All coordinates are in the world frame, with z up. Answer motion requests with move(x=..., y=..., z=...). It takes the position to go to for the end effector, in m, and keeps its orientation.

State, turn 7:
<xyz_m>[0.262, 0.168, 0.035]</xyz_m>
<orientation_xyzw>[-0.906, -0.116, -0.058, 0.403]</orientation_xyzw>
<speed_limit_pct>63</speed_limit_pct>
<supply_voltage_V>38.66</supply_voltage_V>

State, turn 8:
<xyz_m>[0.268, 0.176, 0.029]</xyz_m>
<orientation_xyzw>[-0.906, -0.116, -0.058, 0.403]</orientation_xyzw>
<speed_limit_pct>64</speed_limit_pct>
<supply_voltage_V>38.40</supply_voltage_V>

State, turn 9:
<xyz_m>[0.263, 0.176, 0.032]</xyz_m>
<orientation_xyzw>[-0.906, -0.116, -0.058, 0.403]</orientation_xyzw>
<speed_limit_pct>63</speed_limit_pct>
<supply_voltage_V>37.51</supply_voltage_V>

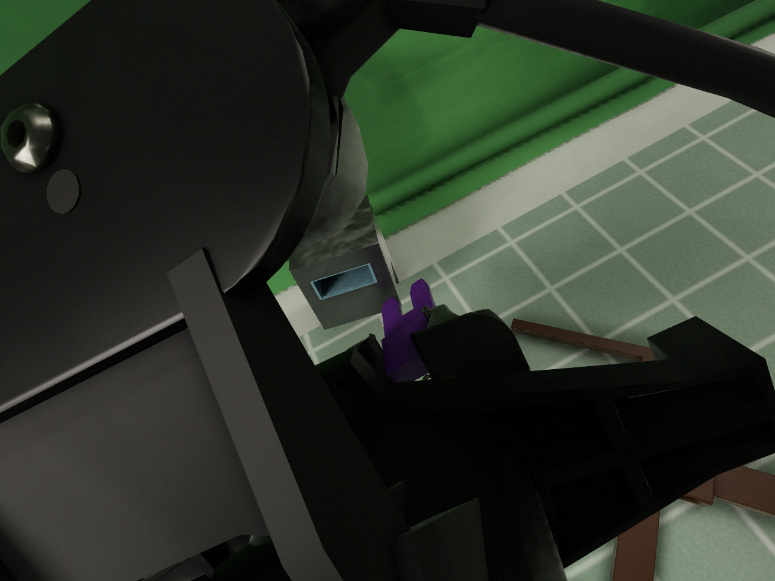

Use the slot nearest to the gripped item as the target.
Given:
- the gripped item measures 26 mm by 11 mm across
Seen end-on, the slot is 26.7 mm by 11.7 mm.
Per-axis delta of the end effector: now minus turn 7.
[0.001, 0.008, -0.003]
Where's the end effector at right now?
[0.263, 0.176, 0.032]
